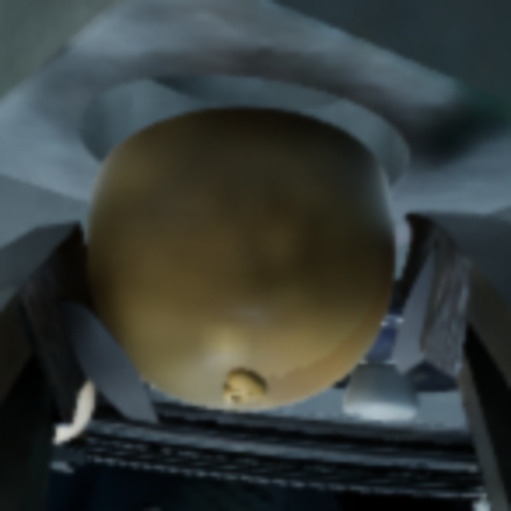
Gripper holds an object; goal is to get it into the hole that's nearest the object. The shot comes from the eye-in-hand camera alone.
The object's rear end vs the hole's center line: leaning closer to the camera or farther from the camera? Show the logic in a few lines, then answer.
If it were straight, the object would be seen about 69° from end-on
It's seen about 53° from end-on
Its rear end leans 69 - 53 = 16° closer to the camera, so its leading end points farther from the camera
Answer: Closer
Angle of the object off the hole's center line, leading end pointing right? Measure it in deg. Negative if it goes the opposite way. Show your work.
Leading end at [237, 201]
30 mm back along its center line: [244, 372]
If it were straight, that would be at [216, 391]
The difference has a component of 25.1 px right
At about 7.08 px/mm, that's 25.1 / 7.08 = 3.5 mm
Its rear end leans asin(3.5 / 30) = 7° that way, so its leading end points left
Answer: -7
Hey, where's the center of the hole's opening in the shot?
[240, 152]
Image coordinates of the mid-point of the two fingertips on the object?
[242, 225]
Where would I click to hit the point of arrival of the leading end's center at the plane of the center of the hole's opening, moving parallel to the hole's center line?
[242, 159]
